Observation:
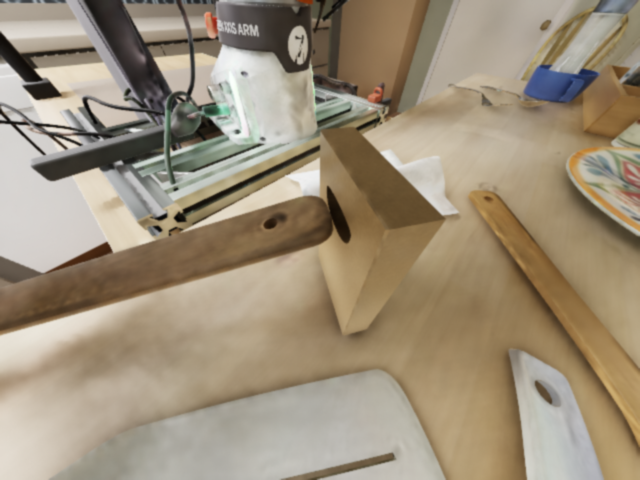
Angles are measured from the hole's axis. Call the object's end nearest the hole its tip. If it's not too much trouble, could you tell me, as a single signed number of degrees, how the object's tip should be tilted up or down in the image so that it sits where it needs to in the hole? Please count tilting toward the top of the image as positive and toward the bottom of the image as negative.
-7°
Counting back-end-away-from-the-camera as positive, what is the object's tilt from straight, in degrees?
7 degrees
